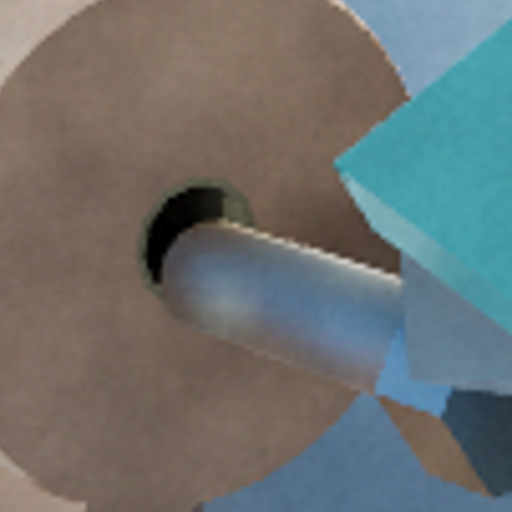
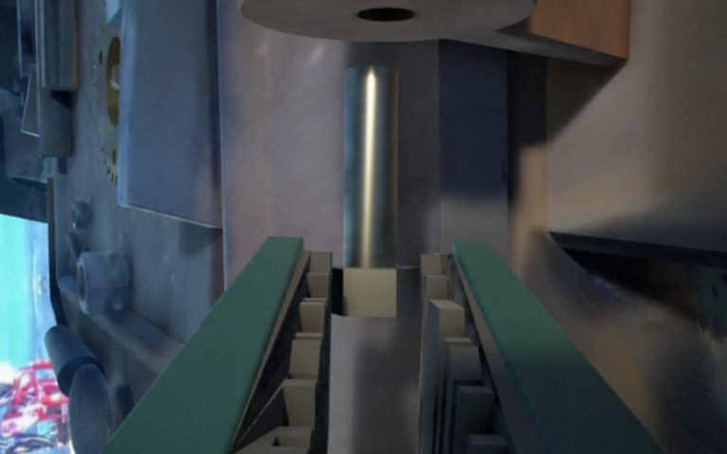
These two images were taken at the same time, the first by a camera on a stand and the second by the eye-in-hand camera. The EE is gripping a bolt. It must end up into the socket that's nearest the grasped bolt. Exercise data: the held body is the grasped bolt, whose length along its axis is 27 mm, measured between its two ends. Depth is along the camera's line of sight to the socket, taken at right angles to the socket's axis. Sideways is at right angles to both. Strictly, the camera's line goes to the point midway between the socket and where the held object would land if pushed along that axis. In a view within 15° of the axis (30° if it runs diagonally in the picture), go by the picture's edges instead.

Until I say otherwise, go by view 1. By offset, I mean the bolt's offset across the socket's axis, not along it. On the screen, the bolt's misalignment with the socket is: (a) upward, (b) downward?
(b) downward
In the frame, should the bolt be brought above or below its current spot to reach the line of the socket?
Above
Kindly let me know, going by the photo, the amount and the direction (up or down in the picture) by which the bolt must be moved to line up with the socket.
Up, 1.3 mm
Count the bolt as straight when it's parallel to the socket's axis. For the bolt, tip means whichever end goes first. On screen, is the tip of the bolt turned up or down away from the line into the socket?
down
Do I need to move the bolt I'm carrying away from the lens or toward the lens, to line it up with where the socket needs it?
I need to move it away from the lens.
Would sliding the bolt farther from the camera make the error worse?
No
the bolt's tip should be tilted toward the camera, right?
no
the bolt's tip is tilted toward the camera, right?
yes
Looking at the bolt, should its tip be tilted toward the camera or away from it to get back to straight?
away
